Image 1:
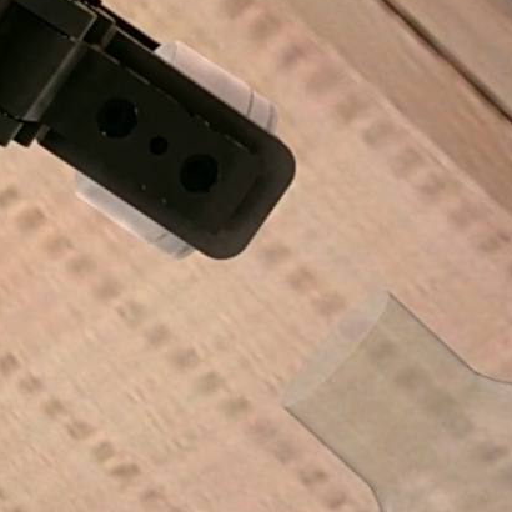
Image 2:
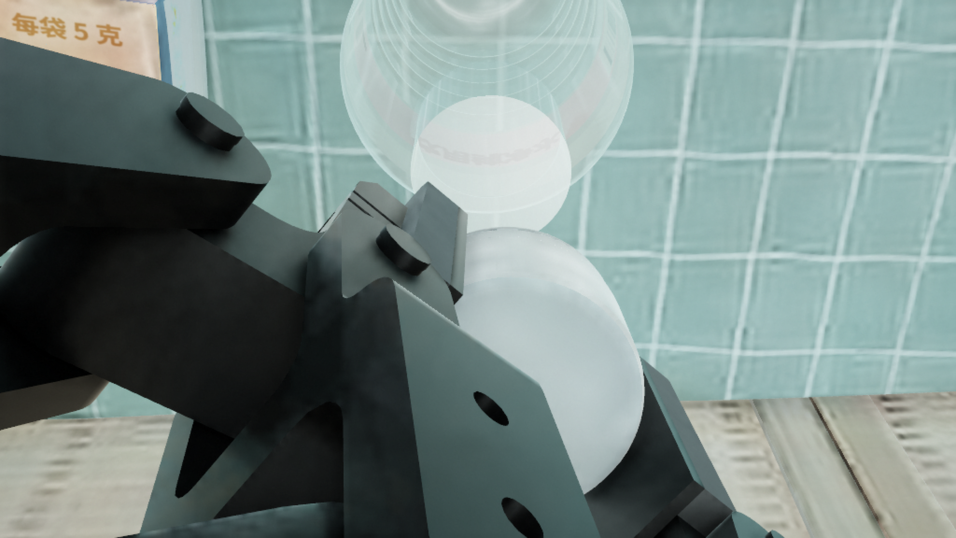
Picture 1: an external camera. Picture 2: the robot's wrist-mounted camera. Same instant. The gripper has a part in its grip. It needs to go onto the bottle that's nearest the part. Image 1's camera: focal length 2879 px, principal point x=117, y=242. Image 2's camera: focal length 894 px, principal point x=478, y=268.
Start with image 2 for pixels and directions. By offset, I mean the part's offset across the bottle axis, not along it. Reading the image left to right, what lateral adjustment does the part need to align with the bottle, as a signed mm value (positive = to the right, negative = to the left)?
-0.9 mm
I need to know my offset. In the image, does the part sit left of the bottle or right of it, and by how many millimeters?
Right of it, 0.9 mm
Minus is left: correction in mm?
-0.9 mm
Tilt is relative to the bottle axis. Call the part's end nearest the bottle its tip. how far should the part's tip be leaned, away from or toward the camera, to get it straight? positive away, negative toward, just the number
-11°
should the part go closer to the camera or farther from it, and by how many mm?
closer to the camera, 11.1 mm
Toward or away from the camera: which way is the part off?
Away from the camera
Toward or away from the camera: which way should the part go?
Toward the camera
